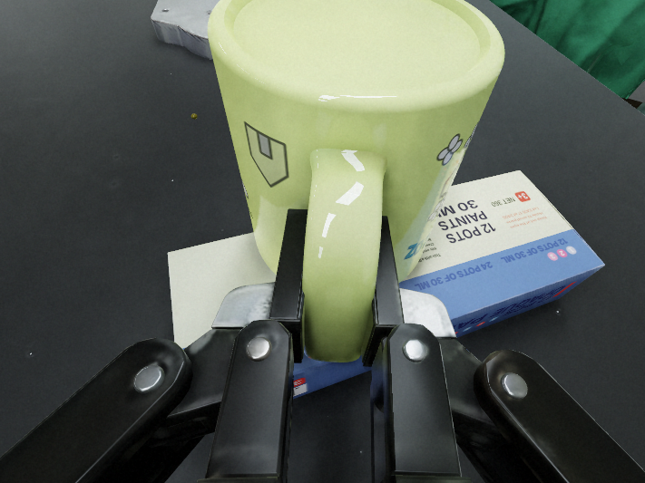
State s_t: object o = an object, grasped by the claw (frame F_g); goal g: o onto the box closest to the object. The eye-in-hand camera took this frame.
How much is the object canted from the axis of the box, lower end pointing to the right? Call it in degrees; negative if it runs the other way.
0
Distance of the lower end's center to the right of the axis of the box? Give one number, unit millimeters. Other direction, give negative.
-31
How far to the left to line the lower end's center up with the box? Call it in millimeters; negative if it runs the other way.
-31
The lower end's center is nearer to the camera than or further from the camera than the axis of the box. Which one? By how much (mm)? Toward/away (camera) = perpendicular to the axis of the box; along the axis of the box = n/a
further, 12 mm
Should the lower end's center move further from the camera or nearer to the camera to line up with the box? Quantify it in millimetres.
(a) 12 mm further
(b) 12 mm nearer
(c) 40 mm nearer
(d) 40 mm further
b
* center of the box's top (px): [397, 258]
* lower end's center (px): [341, 223]
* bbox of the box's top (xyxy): [166, 168, 609, 417]
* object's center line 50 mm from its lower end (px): [348, 145]
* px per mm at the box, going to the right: 2.1
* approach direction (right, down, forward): [-0.08, 0.59, 0.80]
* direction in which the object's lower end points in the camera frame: [-0.07, 0.60, 0.80]
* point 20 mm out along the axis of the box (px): [406, 233]
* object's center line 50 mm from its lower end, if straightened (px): [348, 146]
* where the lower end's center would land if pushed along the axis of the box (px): [340, 225]
